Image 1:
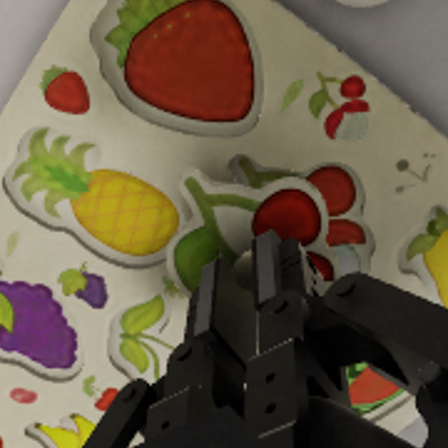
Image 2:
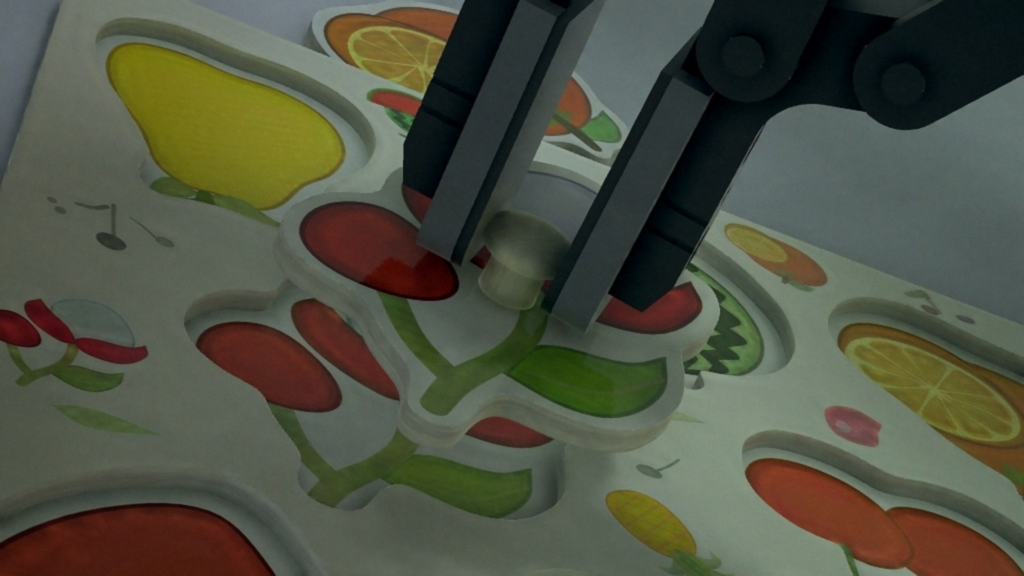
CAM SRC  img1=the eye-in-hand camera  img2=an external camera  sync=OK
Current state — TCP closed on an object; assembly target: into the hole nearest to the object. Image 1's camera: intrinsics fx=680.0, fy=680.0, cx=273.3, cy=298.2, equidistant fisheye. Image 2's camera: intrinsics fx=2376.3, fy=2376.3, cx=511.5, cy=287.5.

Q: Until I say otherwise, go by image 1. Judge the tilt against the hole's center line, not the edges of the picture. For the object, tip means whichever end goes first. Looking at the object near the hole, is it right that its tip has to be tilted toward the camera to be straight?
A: Yes
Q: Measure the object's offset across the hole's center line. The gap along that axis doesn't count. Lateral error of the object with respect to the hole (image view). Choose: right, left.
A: Left
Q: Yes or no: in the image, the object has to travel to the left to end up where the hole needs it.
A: No
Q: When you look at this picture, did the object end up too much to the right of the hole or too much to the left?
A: left
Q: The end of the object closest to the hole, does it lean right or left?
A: It leans right.
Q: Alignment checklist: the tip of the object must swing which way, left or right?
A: left
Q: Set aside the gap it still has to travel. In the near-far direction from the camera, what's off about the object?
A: It's too near the camera.
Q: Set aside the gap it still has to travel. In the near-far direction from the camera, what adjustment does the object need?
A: Move it farther from the camera.
